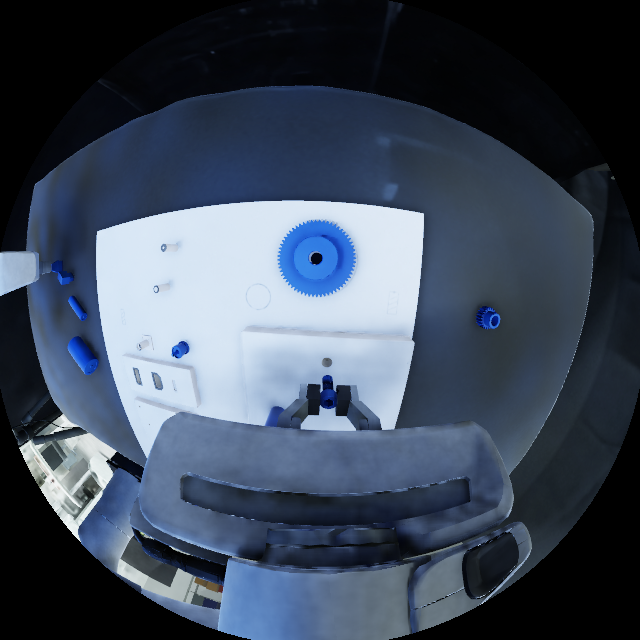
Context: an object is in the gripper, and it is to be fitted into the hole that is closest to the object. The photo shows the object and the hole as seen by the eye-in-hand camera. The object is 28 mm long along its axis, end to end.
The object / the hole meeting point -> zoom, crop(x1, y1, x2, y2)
crop(260, 330, 360, 430)
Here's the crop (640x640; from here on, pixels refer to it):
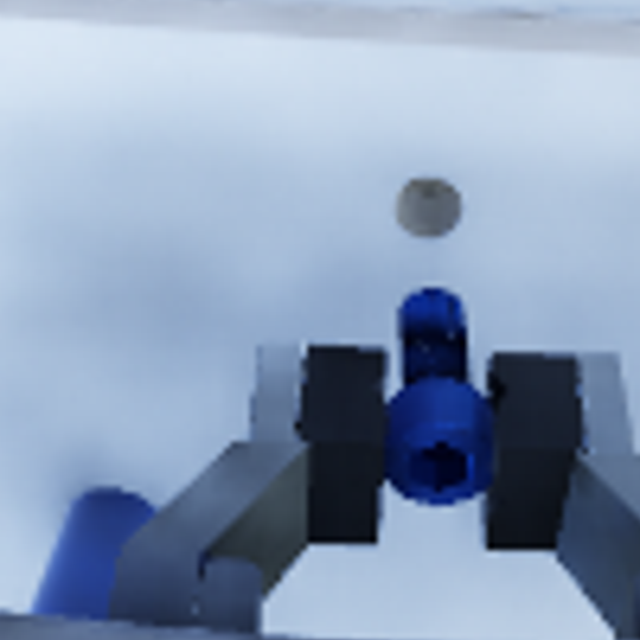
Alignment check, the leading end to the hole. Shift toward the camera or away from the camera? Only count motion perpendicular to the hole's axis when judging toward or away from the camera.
Toward
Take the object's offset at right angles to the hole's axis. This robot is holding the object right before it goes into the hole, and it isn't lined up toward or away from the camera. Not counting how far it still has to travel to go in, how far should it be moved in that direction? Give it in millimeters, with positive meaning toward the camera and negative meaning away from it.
+7.2 mm
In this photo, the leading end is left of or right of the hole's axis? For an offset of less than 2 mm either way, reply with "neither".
neither
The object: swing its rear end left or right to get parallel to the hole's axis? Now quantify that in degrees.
Left, 1°
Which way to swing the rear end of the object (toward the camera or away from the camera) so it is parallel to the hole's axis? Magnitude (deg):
Toward, 10°
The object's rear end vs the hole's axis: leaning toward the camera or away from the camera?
Away
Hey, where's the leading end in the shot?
[431, 310]
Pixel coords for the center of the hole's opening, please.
[428, 208]
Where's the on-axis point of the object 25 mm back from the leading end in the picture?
[434, 448]
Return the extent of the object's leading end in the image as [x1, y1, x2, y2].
[398, 283, 465, 335]
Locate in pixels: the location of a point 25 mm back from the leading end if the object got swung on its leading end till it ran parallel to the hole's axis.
[430, 419]
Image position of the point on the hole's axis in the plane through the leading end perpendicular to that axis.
[427, 259]
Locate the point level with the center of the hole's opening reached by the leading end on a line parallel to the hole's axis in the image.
[431, 256]
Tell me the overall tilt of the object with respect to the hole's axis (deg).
10°
